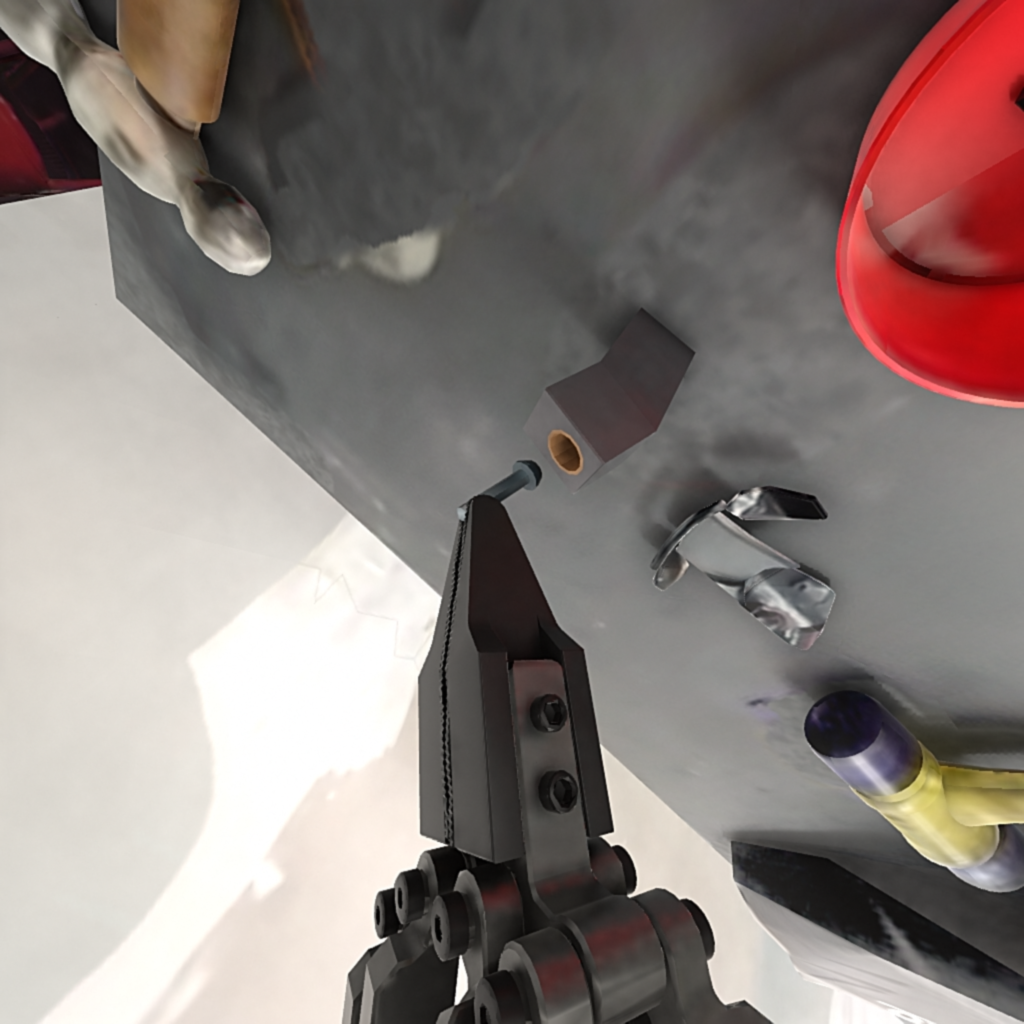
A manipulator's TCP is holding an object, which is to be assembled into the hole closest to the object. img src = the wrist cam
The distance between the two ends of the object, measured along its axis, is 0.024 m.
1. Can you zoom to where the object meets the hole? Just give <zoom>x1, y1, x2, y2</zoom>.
<zoom>430, 350, 630, 550</zoom>
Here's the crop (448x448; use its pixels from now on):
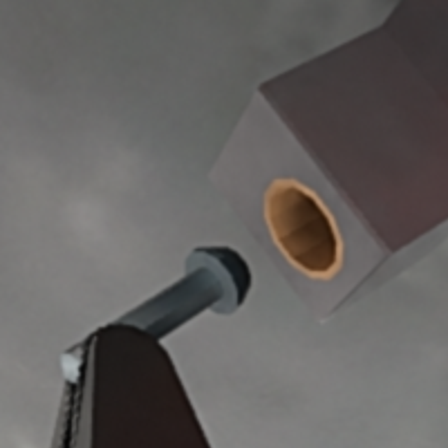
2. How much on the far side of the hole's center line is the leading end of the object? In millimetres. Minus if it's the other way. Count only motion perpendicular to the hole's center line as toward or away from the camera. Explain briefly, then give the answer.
Leading end at (235, 267), hole at (302, 229)
Gap along the axis ≈ 6.0 mm
Pushed straight in, it lands at (276, 243)
Its miss has a component of 28.7 px farther from the camera
Scale that way ≈ 5.42 px/mm
Offset = 28.7 / 5.42 = 5.3 mm
=> 5.3
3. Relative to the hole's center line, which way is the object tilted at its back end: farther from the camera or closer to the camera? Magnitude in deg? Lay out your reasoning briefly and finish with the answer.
If it were straight, the object would be seen about 59° from end-on
It's seen about 52° from end-on
Its back end leans 59 - 52 = 7° closer to the camera, so its leading end points farther from the camera
=> 7° closer
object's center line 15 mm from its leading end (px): (132, 334)
